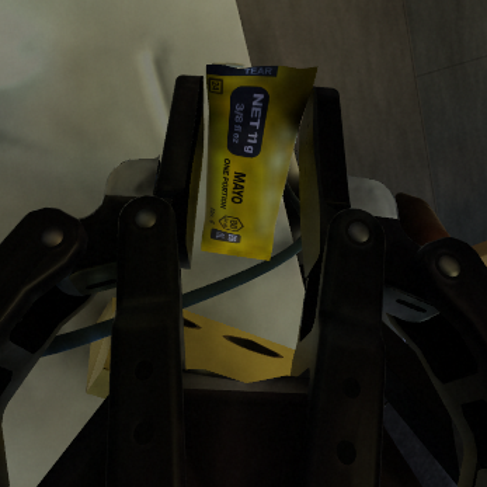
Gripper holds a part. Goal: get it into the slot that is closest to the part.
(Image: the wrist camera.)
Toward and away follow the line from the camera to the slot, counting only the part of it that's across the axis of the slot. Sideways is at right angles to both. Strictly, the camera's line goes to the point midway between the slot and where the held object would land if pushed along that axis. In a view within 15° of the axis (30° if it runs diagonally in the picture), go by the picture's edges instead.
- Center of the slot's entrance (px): (168, 316)
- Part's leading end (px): (235, 255)
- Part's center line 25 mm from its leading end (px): (240, 222)
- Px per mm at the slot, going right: 2.1
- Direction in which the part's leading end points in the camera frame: [-0.08, 0.67, 0.74]
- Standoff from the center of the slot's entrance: 57.4 mm
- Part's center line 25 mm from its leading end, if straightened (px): (264, 219)
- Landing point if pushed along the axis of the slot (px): (181, 320)
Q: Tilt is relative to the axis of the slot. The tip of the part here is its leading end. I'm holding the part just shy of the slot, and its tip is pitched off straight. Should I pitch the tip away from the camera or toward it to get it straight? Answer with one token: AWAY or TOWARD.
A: TOWARD
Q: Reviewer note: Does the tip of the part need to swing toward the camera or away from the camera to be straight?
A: The tip needs to swing 19° toward the camera.
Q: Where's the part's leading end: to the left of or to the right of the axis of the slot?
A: Right
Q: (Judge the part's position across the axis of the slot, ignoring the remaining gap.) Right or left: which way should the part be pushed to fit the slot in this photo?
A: It should be pushed to the left.
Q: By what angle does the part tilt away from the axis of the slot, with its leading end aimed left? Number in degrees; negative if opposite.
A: -16
